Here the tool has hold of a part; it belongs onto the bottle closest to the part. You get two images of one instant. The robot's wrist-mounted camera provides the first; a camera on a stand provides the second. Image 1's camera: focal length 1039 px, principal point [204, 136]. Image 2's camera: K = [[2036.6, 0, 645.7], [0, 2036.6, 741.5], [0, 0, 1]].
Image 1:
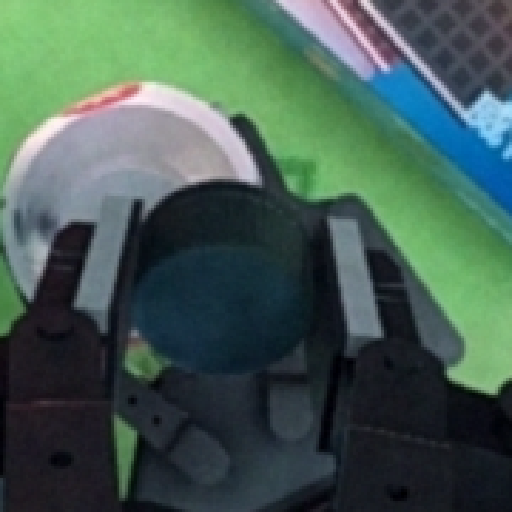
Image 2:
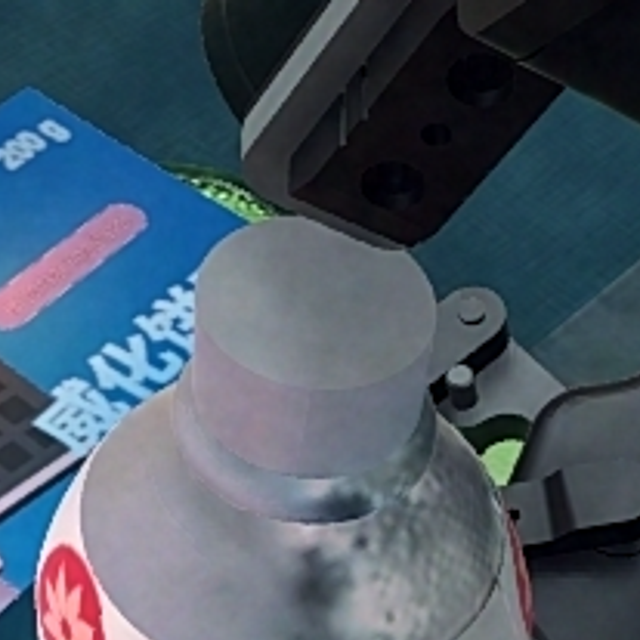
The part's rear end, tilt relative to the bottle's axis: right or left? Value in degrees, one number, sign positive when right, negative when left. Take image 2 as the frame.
32
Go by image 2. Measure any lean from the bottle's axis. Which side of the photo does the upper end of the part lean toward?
The right.
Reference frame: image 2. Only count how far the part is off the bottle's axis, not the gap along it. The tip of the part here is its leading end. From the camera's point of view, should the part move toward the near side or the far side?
Toward the near side.
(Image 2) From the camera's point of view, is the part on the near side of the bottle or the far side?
The far side.
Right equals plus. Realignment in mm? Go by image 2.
2.1 mm
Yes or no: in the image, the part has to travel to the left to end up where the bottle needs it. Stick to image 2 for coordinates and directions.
No
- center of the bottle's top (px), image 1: [130, 237]
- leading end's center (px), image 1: [224, 249]
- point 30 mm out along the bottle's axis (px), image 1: [128, 257]
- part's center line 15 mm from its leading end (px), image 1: [221, 305]
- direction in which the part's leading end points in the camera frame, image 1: [0.04, -0.54, 0.84]
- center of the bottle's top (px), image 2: [317, 298]
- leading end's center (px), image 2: [319, 95]
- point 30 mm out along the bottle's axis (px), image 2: [340, 83]
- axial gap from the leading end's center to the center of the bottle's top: 14.1 mm
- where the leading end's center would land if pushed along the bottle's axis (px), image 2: [309, 191]
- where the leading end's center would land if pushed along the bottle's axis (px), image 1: [218, 240]
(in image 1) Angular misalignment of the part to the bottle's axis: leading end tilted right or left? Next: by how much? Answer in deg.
right, 6 degrees
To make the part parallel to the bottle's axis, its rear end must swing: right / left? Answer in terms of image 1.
right
